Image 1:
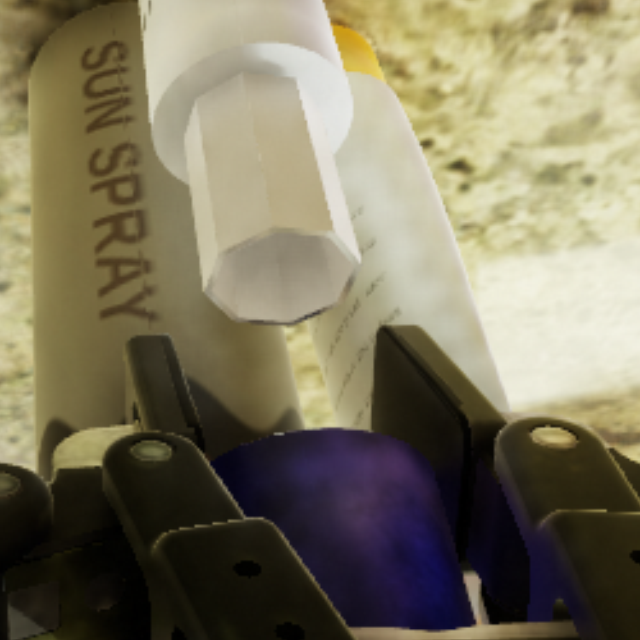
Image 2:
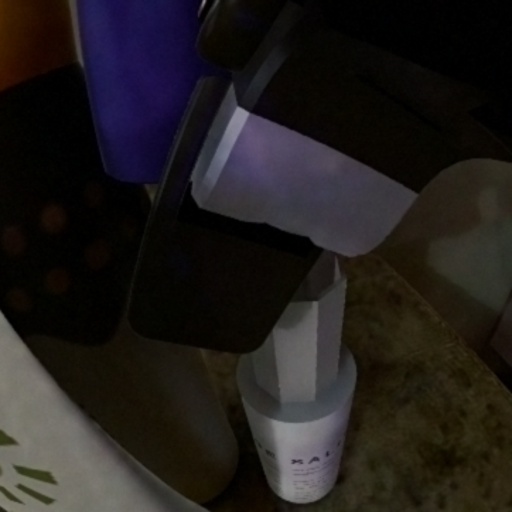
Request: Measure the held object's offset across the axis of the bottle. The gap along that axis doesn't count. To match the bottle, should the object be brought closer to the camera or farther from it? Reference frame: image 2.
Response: Farther
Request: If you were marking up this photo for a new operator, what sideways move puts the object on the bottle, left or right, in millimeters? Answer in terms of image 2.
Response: Right, 12.9 mm
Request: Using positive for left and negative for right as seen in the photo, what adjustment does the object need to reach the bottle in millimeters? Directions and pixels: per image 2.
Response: -12.9 mm
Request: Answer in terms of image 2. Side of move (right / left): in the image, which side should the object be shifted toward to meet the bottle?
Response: Right
